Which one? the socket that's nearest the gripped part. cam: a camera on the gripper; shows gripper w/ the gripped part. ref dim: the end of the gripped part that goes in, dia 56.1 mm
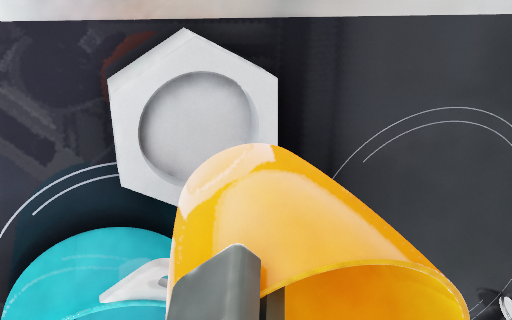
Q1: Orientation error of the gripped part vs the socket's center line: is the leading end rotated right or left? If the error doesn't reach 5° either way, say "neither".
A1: neither
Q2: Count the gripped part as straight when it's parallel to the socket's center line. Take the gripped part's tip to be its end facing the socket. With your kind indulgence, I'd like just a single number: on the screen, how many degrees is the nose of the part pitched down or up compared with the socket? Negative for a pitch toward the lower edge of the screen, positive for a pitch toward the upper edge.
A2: +10°
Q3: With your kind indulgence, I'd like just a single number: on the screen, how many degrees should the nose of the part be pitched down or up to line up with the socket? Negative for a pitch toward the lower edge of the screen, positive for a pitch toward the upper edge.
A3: -10°
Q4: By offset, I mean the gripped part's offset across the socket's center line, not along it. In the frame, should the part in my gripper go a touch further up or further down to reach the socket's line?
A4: up
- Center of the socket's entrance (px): (200,132)
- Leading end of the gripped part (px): (246,203)
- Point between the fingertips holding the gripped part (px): (229,277)
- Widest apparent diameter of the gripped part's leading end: 140 px
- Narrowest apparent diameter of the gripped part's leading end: 111 px
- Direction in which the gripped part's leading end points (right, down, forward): [-0.27, -0.50, 0.83]
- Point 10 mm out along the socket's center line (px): (205,138)
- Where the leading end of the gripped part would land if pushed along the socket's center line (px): (207,145)
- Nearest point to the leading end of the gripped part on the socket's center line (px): (237,186)
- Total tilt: 10°
